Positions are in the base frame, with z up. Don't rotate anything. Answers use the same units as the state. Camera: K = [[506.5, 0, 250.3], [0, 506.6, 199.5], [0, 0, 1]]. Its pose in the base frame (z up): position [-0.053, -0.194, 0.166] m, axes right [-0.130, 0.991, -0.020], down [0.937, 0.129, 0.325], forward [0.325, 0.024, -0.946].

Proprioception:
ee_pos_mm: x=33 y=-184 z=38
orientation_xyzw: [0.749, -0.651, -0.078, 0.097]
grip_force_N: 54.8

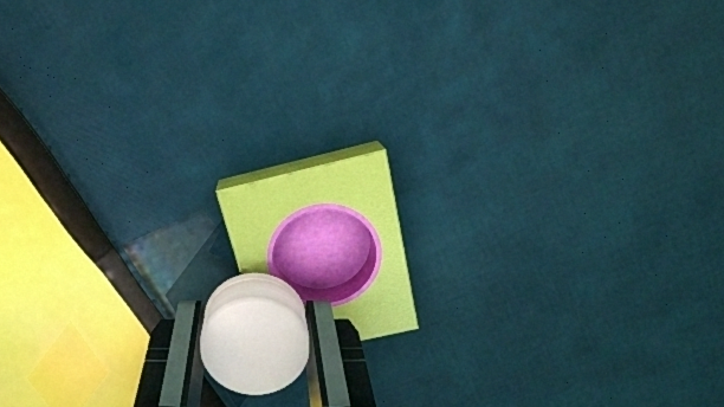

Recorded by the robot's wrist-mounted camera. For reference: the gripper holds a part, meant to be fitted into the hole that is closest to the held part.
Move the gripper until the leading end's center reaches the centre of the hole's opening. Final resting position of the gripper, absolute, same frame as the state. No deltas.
x=15 y=-163 z=24
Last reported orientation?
[0.749, -0.651, -0.078, 0.097]
